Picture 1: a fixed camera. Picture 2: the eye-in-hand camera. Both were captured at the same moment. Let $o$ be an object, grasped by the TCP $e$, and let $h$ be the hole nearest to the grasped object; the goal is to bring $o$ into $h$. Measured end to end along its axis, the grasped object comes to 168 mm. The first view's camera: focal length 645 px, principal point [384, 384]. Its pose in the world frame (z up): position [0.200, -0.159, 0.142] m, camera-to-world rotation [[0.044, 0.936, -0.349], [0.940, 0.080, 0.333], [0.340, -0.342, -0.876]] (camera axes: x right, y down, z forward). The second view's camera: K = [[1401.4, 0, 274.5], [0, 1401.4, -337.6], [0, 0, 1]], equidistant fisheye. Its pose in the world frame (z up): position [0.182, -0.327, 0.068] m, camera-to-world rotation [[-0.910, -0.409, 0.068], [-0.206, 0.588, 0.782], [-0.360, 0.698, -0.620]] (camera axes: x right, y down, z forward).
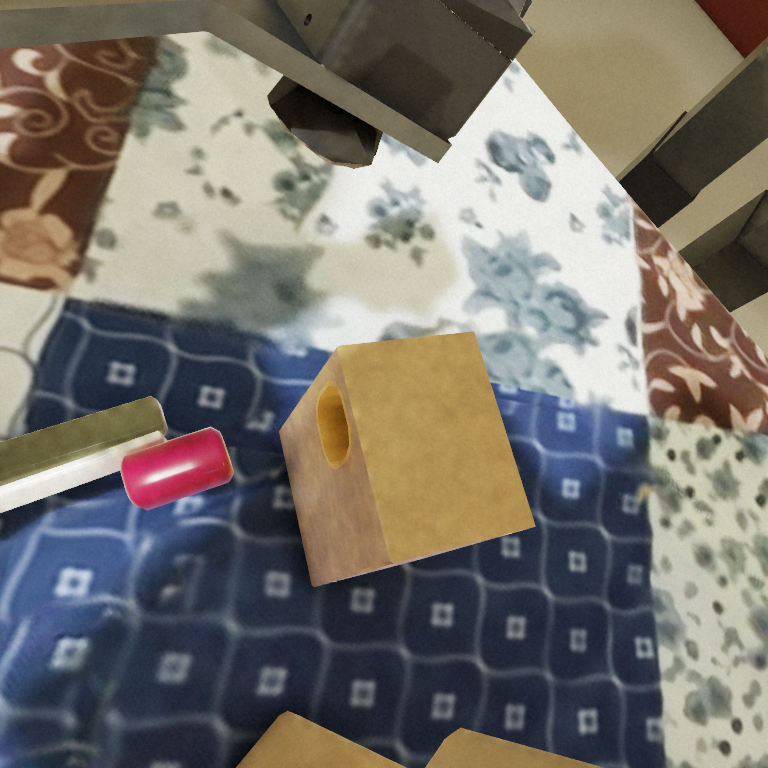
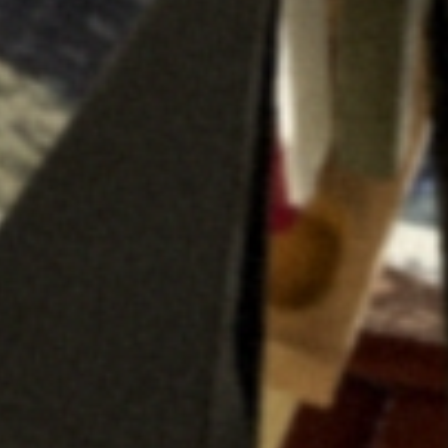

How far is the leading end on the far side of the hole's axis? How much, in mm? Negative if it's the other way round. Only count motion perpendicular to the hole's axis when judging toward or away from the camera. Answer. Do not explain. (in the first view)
-1.8
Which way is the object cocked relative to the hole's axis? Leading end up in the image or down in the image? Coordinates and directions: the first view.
Up
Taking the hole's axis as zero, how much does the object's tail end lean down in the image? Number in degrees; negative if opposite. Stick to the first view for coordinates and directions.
9
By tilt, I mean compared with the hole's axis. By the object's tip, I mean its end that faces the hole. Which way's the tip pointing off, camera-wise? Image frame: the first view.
Toward the camera.
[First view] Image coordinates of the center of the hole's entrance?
[332, 425]
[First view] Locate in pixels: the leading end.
[227, 452]
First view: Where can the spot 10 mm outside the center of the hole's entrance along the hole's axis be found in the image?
[289, 432]
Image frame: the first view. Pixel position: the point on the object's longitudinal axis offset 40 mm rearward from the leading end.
[26, 517]
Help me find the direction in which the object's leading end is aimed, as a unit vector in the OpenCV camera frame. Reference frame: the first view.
[0.93, -0.29, 0.22]
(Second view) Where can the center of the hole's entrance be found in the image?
[287, 248]
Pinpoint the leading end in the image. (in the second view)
[268, 197]
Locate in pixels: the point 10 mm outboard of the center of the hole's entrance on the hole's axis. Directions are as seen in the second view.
[288, 227]
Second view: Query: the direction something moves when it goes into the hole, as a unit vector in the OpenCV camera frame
[-0.01, 0.66, 0.75]
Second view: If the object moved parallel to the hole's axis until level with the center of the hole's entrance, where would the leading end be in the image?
[268, 250]
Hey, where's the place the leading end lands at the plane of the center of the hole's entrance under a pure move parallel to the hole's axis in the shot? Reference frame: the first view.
[336, 434]
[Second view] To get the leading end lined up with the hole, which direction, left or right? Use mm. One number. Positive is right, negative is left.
2.8
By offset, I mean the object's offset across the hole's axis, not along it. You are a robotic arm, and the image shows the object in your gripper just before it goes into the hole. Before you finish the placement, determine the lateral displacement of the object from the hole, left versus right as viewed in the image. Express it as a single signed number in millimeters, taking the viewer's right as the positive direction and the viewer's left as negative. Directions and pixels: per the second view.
-2.8 mm
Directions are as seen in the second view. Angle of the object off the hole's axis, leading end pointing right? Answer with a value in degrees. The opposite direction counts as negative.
1
